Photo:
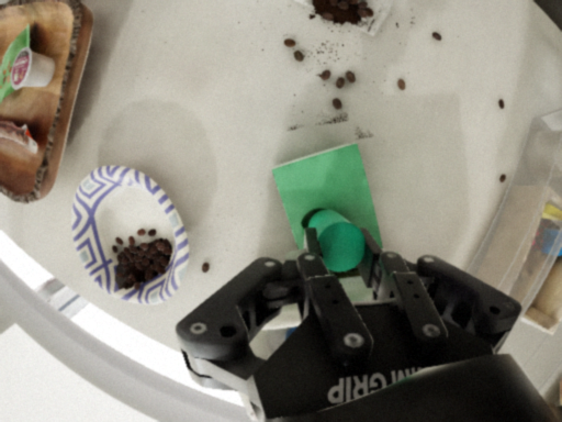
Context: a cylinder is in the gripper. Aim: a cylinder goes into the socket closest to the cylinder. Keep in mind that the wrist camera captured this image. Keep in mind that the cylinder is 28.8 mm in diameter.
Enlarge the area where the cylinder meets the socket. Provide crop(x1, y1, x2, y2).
crop(260, 200, 370, 310)
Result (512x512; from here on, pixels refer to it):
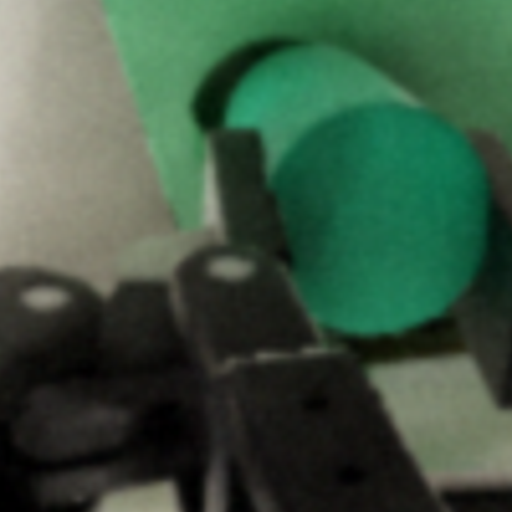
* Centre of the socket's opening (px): (277, 124)
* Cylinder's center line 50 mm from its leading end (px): (364, 202)
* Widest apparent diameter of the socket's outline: 176 px
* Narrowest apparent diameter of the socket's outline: 167 px
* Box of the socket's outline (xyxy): [189, 38, 364, 206]
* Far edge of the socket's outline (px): (302, 202)
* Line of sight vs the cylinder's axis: 13°
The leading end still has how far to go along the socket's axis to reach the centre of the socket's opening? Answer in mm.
Hard to tell at this size: probably 0 to 9 mm. A closer look would settle it.
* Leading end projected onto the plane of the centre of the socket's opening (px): (307, 123)
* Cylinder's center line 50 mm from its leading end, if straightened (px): (351, 245)
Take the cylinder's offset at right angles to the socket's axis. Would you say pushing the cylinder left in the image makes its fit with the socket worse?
No
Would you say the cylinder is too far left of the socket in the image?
No
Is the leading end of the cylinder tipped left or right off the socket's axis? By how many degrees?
Left, 4°
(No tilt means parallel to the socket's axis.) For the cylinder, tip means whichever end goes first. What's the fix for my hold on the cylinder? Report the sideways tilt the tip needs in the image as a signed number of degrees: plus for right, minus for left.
4°
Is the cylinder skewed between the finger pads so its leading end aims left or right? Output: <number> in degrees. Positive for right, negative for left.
1
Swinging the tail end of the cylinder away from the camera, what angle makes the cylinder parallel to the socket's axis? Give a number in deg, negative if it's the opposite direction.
6
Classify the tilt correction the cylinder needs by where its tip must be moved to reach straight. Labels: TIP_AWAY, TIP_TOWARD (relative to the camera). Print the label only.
TIP_TOWARD
